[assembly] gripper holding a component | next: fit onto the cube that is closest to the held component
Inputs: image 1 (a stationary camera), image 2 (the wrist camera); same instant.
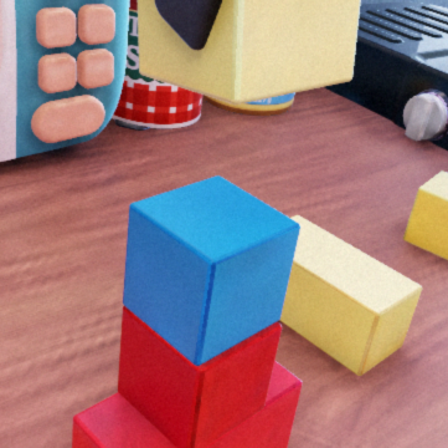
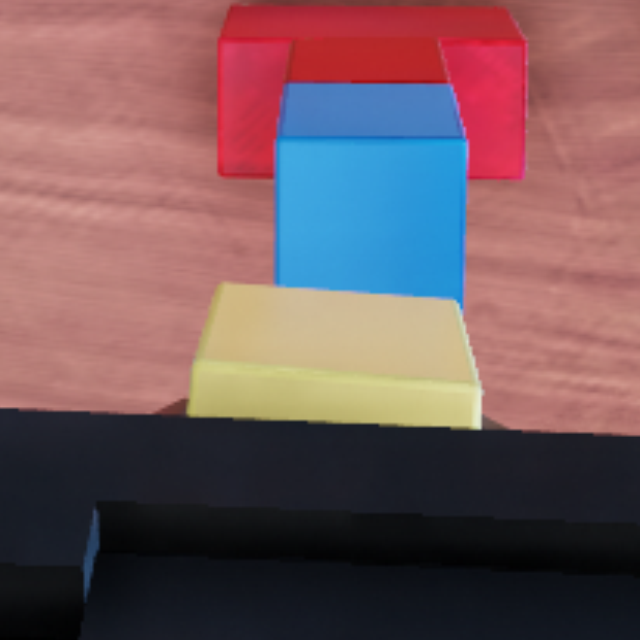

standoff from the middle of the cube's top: 35.9 mm
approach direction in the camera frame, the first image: [-0.12, 0.85, 0.51]
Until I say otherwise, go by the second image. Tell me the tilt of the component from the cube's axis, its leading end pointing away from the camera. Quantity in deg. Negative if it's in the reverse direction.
9
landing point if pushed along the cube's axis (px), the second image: [329, 279]
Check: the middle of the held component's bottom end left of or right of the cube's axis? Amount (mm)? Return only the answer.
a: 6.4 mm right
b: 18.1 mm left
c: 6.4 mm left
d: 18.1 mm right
c
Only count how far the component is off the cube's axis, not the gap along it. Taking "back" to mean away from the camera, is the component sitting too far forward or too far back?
too far back
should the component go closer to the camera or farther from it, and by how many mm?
closer to the camera, 7.7 mm
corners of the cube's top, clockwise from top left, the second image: [274, 135], [469, 138], [465, 323], [272, 319]
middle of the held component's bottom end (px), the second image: [328, 406]
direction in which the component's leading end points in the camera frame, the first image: [-0.02, 0.91, 0.41]
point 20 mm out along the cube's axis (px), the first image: [227, 133]
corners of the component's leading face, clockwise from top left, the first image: [135, 75], [251, 57], [355, 81], [234, 106]
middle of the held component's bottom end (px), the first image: [244, 78]
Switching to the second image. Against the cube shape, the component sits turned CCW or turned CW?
CW
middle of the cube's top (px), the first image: [215, 213]
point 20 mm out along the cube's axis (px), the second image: [374, 288]
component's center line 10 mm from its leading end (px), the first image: [246, 24]
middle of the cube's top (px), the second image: [370, 230]
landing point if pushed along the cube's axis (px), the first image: [220, 236]
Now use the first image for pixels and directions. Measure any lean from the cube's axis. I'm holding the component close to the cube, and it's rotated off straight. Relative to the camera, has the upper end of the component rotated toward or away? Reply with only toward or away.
away
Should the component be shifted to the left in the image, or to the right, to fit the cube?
It should be shifted to the left.
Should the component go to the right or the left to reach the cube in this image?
The left
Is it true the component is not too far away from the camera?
Yes
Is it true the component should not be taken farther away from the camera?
No
